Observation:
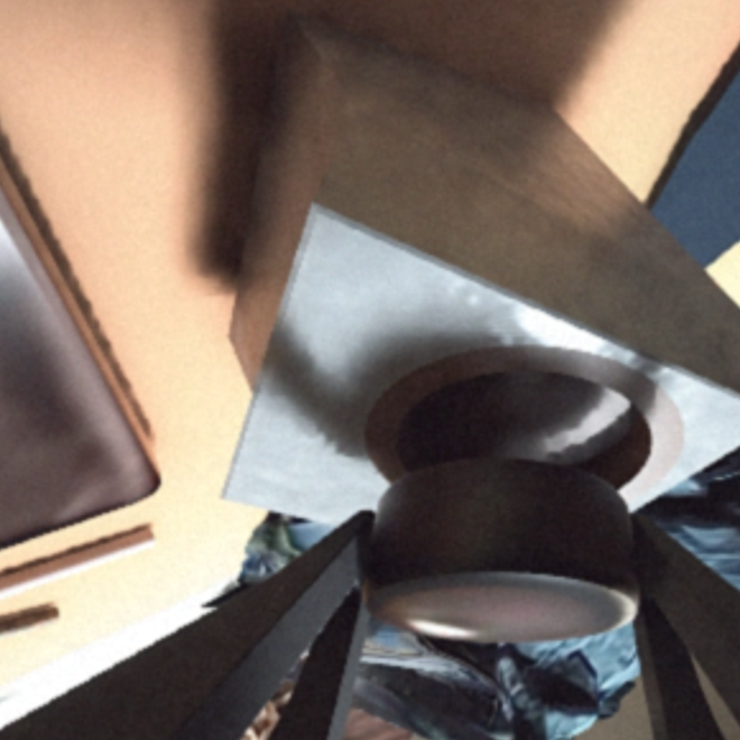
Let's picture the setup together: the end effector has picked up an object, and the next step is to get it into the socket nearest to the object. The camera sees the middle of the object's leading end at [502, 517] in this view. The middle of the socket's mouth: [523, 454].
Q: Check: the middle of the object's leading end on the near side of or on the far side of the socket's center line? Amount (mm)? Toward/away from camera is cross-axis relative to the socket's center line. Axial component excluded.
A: 9 mm to the far side
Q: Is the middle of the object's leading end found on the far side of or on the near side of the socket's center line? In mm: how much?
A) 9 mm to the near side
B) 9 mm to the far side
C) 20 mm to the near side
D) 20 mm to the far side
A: B
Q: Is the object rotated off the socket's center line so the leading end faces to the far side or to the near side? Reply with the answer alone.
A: near side
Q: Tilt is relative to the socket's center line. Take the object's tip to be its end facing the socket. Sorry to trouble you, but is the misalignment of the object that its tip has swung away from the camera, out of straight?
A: No
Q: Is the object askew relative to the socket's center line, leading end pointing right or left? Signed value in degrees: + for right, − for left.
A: 0
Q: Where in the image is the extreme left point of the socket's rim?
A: [397, 454]
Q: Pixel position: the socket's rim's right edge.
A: [649, 455]
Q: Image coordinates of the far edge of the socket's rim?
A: [521, 513]
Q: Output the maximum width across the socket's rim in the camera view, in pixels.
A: 255
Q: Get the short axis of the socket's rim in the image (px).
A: 142
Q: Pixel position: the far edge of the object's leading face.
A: [504, 559]
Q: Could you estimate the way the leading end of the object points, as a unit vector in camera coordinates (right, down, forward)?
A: [0.02, -0.80, 0.60]
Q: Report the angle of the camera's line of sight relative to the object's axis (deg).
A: 67
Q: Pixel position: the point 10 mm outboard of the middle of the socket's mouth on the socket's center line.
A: [523, 496]
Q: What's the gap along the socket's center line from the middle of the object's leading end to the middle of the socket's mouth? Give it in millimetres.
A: 10 mm
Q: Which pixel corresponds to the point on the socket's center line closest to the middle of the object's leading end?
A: [523, 497]
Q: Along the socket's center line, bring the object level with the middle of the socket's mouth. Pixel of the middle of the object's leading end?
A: [503, 476]
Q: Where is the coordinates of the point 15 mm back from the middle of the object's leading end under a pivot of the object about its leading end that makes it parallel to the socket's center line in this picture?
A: [501, 586]
